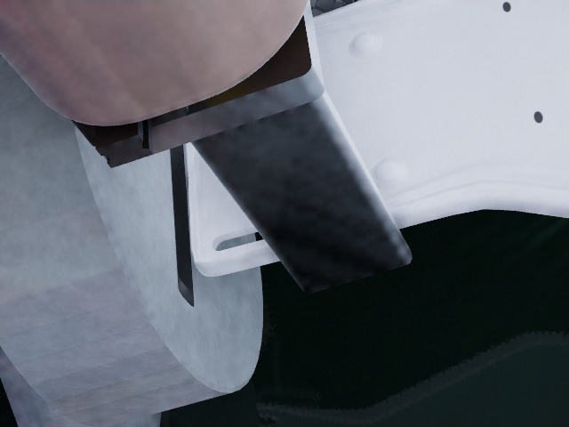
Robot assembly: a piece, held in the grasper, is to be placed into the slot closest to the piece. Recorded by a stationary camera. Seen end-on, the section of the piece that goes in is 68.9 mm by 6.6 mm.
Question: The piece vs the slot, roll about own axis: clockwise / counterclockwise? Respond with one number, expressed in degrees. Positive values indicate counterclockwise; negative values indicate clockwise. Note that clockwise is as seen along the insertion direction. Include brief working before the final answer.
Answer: Across its leading end, its midline runs from [185, 74] to [195, 272]
Matched to the slot, that would run from [184, 72] to [197, 273]
So it's rolled about 1° clockwise
Answer: -1

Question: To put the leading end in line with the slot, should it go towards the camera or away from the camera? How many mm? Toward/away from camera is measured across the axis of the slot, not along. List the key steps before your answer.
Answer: Leading end at [190, 166], slot at [178, 168]
Gap along the axis ≈ 2.5 mm
Pushed straight in, it lands at [181, 169]
Its miss has a component of 2.8 px away from the camera
Scale that way ≈ 1.21 px/mm
Offset = 2.8 / 1.21 = 2.3 mm
Answer: 2.3 mm towards

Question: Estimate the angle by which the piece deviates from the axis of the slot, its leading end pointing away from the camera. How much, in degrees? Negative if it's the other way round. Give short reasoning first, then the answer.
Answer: Leading end at [190, 166]
50 mm back along its center line: [377, 107]
If it were straight, that would be at [377, 106]
The difference has a component of 0.1 px towards the camera
At about 0.56 px/mm, that's 0.1 / 0.56 = 0.2 mm
Its rear end leans asin(0.2 / 50) = 0° that way
Answer: 0

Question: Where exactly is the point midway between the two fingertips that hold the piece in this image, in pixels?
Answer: [333, 135]
